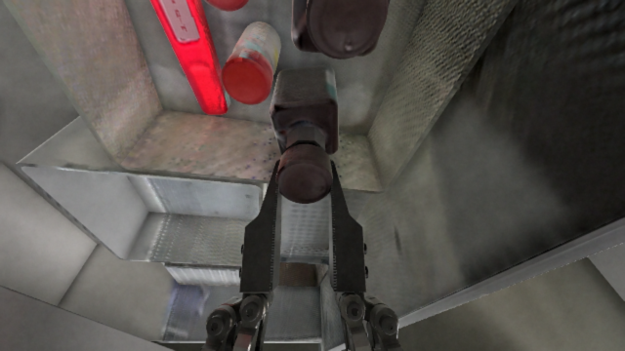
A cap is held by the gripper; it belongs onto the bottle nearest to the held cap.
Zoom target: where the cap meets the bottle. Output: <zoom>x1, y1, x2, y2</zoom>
<zoom>250, 120, 350, 220</zoom>
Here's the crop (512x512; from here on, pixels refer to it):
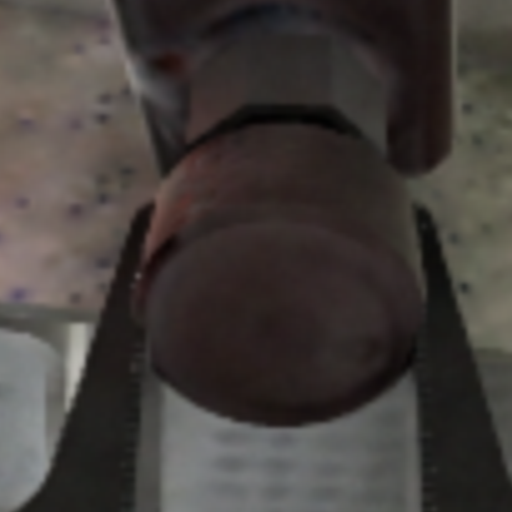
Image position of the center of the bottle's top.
x=285, y=180
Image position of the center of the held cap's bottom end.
x=286, y=235
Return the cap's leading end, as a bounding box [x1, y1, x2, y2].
[152, 119, 420, 336]
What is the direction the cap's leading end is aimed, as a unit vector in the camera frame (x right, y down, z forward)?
[0.01, -0.62, 0.78]
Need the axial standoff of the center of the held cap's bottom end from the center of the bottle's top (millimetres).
8.2 mm
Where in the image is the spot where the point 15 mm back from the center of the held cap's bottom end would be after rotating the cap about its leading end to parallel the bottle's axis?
x=285, y=349
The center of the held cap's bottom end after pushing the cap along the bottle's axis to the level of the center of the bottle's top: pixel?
x=287, y=180
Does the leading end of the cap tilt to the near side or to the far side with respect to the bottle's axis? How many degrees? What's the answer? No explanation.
far side, 10°
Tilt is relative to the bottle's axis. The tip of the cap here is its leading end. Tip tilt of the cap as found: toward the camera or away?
As found, the tip is tilted 10° away from the camera.
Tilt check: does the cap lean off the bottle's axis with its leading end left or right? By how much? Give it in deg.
right, 1°
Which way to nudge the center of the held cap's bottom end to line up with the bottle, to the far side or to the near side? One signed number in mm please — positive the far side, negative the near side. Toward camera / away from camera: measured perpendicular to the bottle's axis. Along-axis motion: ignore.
-0.1
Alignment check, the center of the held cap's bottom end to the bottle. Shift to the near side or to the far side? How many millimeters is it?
near side, 0.1 mm
